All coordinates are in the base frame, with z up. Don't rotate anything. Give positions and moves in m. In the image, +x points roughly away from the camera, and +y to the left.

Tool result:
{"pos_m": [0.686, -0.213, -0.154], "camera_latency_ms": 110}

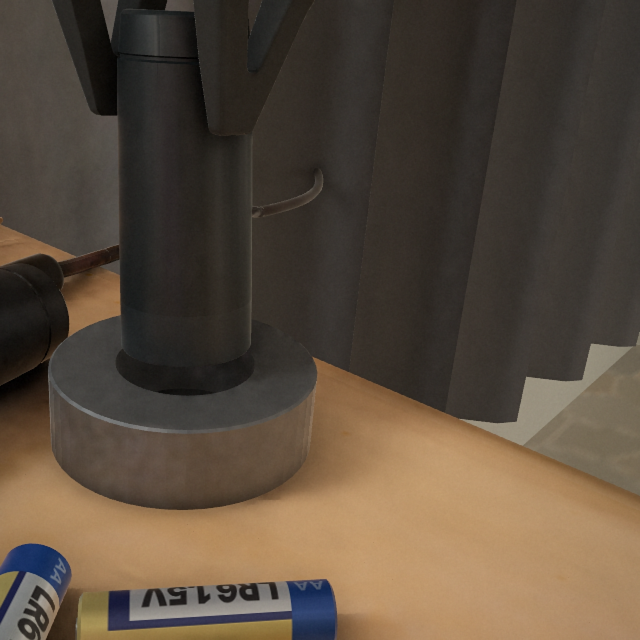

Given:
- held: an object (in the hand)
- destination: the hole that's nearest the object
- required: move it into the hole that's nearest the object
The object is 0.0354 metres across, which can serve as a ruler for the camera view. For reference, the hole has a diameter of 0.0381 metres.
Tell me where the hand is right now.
[0.686, -0.213, -0.154]
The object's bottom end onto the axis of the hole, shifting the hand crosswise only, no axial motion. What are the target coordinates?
[0.684, -0.213, -0.154]
